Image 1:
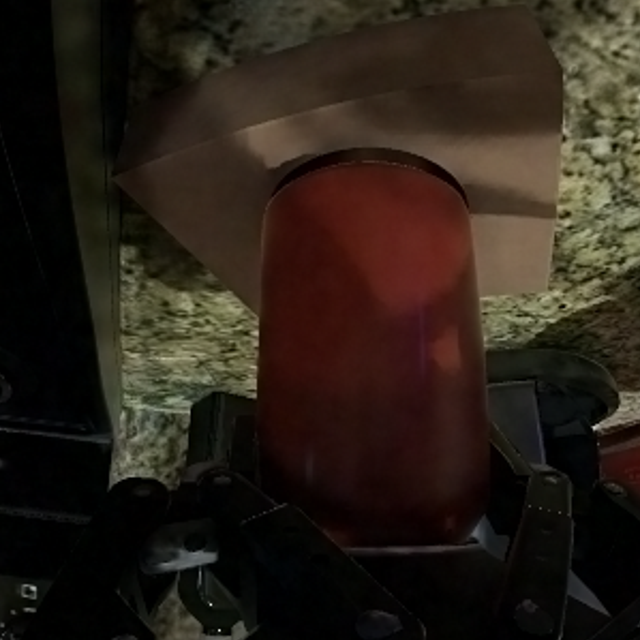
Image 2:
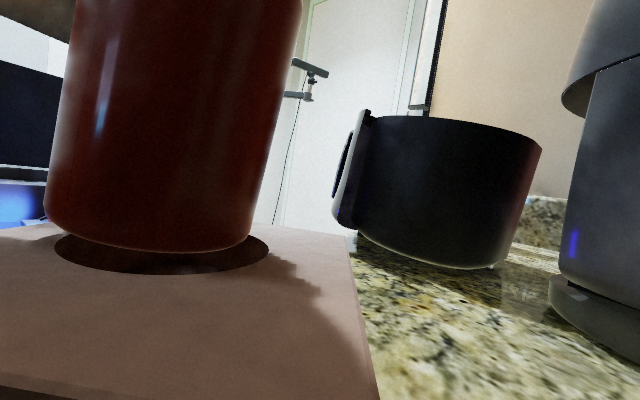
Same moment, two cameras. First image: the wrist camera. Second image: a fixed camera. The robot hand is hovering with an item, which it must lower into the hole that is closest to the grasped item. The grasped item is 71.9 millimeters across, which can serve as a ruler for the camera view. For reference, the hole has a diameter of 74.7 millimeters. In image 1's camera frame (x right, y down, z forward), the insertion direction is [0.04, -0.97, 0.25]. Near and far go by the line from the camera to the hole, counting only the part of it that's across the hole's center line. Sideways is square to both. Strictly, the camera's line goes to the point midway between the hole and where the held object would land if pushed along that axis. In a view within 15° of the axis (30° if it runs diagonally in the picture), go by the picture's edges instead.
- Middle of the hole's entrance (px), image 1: [368, 218]
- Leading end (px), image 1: [366, 217]
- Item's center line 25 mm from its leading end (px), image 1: [369, 280]
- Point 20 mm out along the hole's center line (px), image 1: [370, 262]
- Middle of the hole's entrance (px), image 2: [178, 241]
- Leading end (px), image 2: [161, 223]
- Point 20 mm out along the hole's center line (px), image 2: [183, 194]
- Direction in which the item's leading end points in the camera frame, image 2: [-0.26, 0.96, 0.10]
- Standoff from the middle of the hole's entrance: 6.1 mm
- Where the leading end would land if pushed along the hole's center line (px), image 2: [160, 238]
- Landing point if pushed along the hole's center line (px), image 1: [365, 204]
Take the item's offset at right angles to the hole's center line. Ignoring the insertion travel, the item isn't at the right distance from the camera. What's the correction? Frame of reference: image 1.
Move it farther from the camera.
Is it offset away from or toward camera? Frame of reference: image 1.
Toward
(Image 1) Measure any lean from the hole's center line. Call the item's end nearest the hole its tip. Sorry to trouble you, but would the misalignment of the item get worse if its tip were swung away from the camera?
No
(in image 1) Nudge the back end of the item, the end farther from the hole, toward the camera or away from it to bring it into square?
Toward the camera
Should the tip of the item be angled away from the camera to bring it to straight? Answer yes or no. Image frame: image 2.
no
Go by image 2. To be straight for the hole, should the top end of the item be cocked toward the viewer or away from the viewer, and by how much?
Away from the viewer, 4.6°
